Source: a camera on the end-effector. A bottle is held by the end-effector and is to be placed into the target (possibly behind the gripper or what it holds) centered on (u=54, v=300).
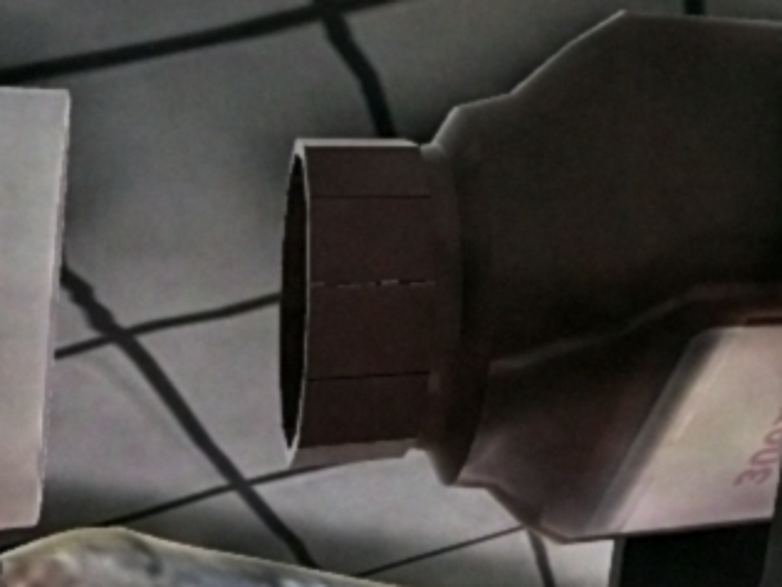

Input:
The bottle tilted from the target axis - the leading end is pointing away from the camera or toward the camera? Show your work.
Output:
Leading end at (290, 297)
50 mm back along its center line: (748, 285)
If it were straight, that would be at (737, 285)
The difference has a component of 11.8 px toward the camera
At about 4.07 px/mm, that's 11.8 / 4.07 = 2.9 mm
Its rear end leans asin(2.9 / 50) = 3° that way, so its leading end points away from the camera
Answer: away
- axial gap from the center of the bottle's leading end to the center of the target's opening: 20.6 mm
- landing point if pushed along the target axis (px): (54, 304)
